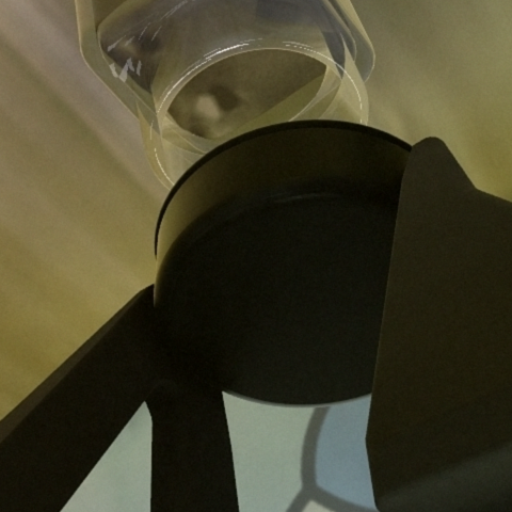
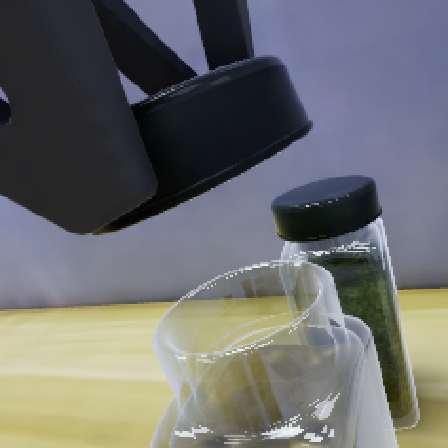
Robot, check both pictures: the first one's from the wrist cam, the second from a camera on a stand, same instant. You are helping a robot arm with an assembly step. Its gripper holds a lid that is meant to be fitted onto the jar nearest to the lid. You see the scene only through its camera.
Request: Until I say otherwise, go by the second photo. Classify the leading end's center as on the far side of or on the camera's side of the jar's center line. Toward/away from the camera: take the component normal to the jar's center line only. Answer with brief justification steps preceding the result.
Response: The second photo: leading end at (209, 174), jar at (244, 299)
The first photo: leading end at (308, 244), jar at (259, 133)
Let g be the gap along the axis, d the offset away from the second photo's camera, and s the offset to the right in the second photo
s ≈ 1.4 mm
In the second photo it looks 24.1 mm out along the axis: 0.91 g + 0.42 d = 24.1
In the first photo it looks 17.1 mm out along the axis: 0.66 g - 0.59 d + 0.46 s = 17.1
Solving: g = 26.0 mm, d = 1.1 mm
Final answer: Far side
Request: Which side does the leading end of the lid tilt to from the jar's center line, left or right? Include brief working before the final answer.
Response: Leading end at (209, 174)
10 mm back along its center line: (181, 124)
If it were straight, that would be at (191, 121)
The difference has a component of 10.8 px left
At about 5.79 px/mm, that's 10.8 / 5.79 = 1.9 mm
Its tail end leans asin(1.9 / 10) = 11° that way, so its leading end points right
Final answer: Right
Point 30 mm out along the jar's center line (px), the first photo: (302, 269)
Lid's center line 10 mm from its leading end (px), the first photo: (313, 293)
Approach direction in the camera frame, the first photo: [-0.23, -0.69, 0.69]
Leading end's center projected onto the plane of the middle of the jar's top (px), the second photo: (250, 294)
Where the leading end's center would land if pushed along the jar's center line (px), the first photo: (270, 129)
